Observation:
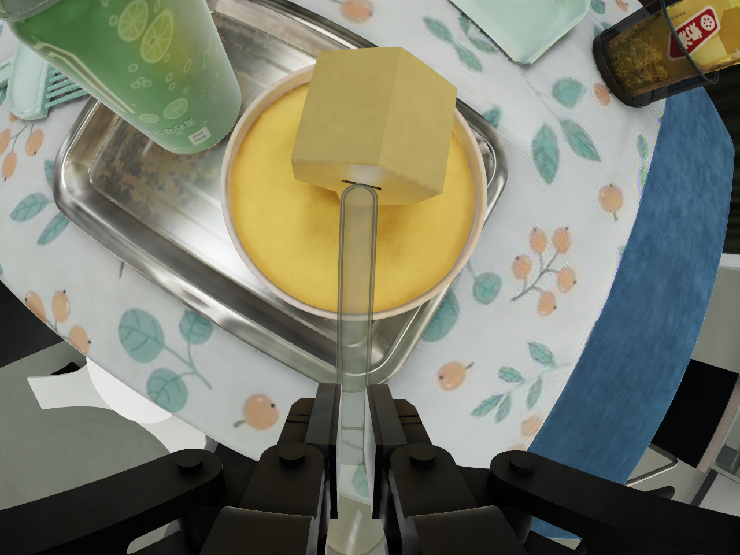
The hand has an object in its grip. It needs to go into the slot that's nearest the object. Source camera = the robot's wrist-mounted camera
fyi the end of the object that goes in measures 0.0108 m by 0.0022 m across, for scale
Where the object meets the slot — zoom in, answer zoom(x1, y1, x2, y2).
zoom(260, 170, 410, 320)
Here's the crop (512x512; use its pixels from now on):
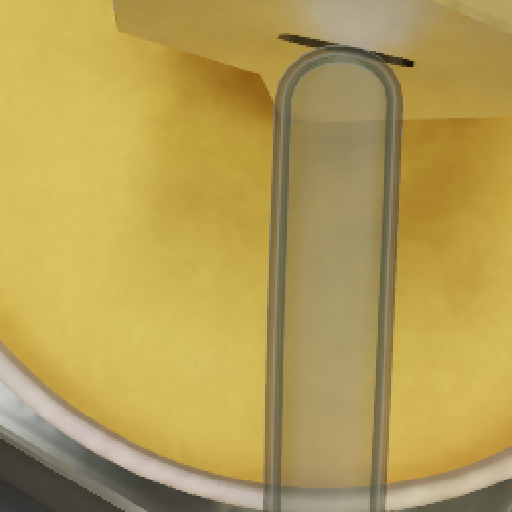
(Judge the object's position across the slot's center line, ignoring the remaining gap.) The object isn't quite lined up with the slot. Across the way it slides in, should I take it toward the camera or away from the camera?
away
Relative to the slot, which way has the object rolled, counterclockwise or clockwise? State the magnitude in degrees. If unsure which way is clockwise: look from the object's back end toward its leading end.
Counterclockwise, 13°
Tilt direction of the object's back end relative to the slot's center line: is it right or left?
Right
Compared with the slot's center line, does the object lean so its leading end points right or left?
Left
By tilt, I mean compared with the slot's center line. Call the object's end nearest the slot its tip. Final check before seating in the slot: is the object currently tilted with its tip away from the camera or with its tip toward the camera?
It is tilted with its tip 2° away from the camera.
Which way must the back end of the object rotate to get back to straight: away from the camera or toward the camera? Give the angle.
Away from the camera, 2°
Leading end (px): (341, 46)
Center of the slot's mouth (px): (347, 50)
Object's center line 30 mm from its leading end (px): (328, 402)
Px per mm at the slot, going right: 11.6
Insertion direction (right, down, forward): [0.18, -0.98, -0.05]
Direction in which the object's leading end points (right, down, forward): [0.03, -1.00, -0.03]
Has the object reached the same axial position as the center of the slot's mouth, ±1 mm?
Yes
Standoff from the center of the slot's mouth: 0.3 mm
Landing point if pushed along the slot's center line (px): (341, 43)
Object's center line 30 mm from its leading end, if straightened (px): (275, 395)
